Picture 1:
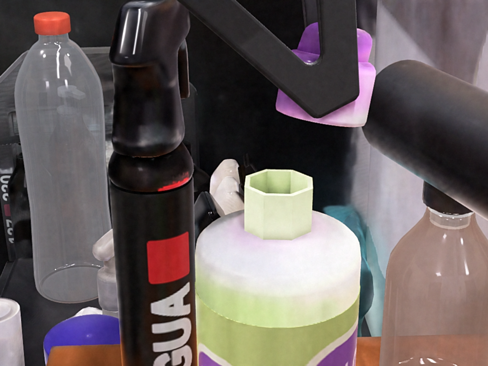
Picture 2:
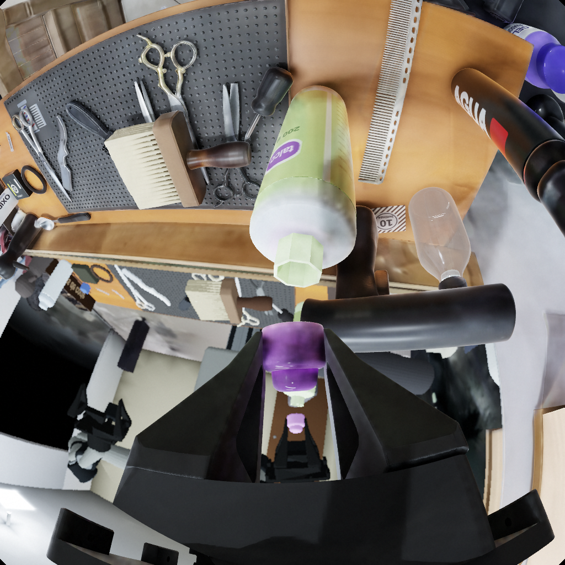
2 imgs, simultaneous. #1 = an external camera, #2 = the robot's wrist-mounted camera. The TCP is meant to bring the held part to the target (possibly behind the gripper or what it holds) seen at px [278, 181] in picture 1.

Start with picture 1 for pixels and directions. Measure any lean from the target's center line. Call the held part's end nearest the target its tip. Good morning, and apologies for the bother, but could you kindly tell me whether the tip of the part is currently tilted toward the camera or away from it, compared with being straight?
Toward

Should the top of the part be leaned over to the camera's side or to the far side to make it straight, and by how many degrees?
To the camera's side, 12 degrees.

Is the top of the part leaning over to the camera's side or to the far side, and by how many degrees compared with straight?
To the far side, 12 degrees.

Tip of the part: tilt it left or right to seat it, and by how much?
Right by 9°

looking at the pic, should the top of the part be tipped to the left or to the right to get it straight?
left

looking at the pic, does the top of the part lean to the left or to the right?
right

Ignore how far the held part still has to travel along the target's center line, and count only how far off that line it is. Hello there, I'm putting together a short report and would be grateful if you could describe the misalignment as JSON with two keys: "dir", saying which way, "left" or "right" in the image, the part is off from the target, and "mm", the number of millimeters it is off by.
{"dir": "right", "mm": 12.0}

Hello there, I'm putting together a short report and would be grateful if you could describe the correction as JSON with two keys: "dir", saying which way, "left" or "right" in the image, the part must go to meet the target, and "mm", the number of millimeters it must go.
{"dir": "left", "mm": 12.0}

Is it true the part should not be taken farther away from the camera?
Yes

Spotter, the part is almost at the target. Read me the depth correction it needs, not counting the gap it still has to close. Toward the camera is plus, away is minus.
+1.7 mm
